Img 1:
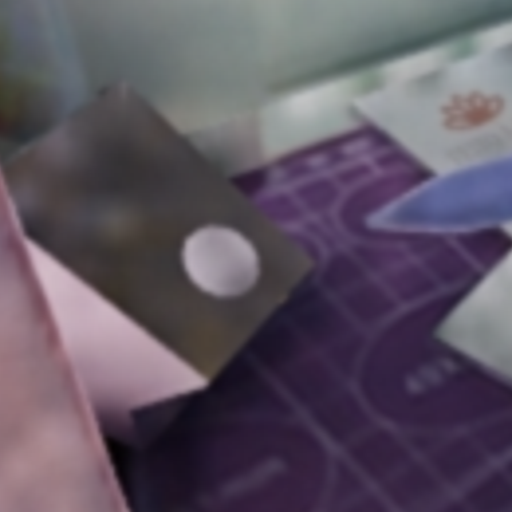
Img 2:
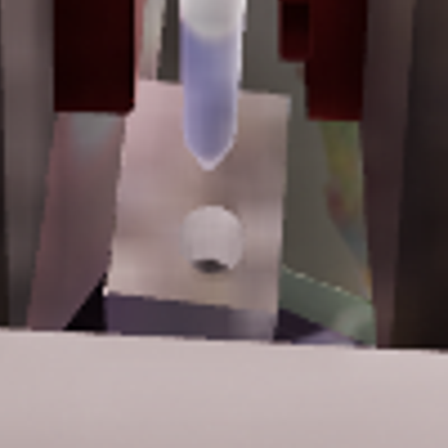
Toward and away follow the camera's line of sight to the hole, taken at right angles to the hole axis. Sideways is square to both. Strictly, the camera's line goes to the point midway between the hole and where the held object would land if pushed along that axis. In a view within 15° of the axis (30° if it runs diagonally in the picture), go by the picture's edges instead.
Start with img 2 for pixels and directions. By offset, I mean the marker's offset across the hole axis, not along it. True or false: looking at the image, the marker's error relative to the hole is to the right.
False

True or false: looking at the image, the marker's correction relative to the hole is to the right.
True

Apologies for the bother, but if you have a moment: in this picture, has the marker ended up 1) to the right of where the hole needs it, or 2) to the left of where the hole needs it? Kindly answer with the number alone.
2

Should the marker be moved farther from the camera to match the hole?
Yes

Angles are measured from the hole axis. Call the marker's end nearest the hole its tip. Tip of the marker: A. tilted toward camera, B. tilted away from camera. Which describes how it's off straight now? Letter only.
B

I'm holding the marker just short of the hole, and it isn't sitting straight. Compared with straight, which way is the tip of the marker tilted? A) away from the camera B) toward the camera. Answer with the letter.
A

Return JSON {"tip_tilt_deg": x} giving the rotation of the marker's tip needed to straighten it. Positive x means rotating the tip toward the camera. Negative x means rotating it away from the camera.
{"tip_tilt_deg": 6}
